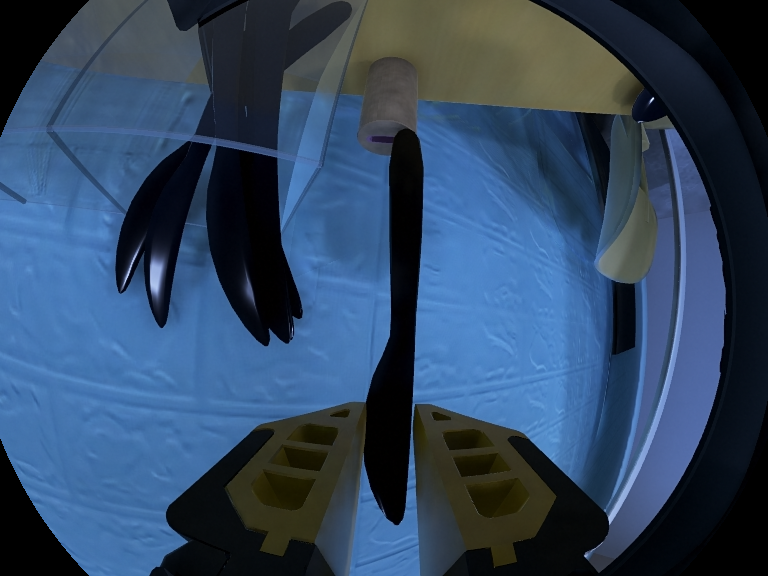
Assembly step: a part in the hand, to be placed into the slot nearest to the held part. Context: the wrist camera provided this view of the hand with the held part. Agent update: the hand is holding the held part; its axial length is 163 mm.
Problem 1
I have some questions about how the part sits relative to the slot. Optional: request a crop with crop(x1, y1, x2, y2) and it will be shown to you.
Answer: crop(330, 100, 500, 270)
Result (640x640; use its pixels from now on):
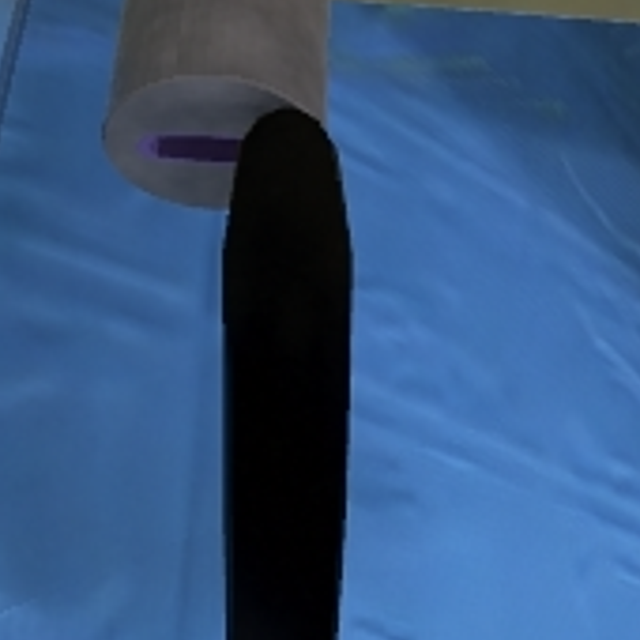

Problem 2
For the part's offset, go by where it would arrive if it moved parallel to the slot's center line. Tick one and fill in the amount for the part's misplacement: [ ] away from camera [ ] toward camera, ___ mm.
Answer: Toward camera, 9.6 mm
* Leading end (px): [289, 114]
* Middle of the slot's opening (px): [213, 149]
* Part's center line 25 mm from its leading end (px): [282, 290]
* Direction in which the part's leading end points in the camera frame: [0.06, -0.99, 0.16]
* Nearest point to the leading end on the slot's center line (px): [212, 156]
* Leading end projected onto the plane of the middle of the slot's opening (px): [290, 106]
